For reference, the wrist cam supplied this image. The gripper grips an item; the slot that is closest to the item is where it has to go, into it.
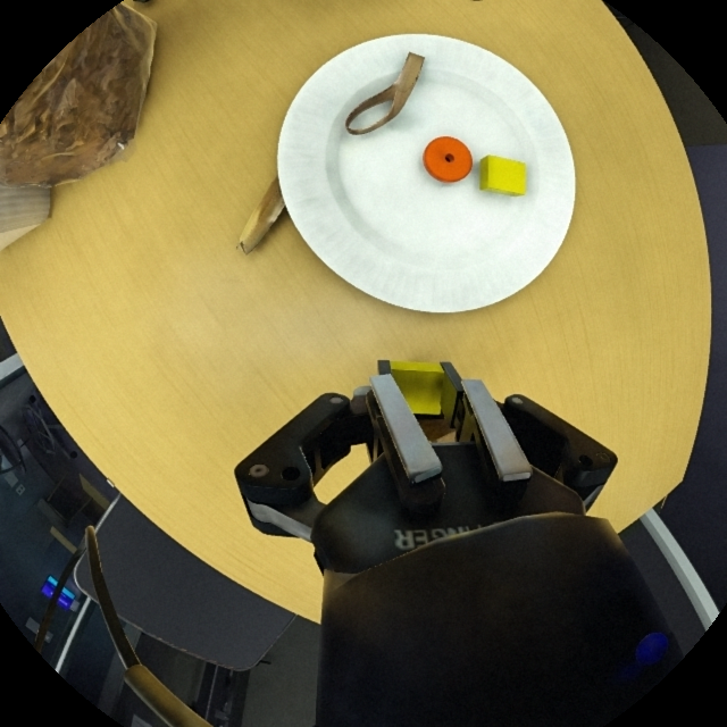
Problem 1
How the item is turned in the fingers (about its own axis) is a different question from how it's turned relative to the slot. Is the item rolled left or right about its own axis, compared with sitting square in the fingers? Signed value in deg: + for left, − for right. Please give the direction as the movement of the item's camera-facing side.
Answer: 6
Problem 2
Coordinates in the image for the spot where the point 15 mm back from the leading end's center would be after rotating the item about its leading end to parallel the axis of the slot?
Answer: (414, 385)
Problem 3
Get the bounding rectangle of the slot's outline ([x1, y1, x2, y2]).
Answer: [394, 406, 451, 420]
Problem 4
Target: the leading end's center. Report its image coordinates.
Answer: (412, 408)
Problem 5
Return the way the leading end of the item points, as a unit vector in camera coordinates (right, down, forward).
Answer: [-0.02, 0.92, 0.39]
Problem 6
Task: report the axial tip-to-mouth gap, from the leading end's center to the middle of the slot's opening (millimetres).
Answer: 5
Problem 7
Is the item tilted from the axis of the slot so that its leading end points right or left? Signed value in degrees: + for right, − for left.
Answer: 0
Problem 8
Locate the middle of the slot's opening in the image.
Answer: (422, 413)
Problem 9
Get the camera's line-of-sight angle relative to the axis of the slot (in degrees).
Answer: 57
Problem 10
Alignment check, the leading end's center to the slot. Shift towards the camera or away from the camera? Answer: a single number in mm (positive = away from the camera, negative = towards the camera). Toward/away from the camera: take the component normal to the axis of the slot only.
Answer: 4
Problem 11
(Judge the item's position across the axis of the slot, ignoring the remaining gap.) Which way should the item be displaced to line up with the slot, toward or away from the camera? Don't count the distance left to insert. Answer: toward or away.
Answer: away
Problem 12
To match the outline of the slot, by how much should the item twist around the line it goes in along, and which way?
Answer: Anticlockwise, 6°.
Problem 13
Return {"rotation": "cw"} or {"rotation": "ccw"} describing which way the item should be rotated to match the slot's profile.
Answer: {"rotation": "ccw"}
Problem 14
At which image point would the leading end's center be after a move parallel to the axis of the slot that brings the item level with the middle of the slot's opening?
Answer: (411, 415)
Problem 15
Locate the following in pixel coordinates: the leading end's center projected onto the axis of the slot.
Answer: (423, 405)
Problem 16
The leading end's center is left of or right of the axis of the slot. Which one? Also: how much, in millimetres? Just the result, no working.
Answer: 7 mm left
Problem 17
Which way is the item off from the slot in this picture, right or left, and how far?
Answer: Left, 7 mm
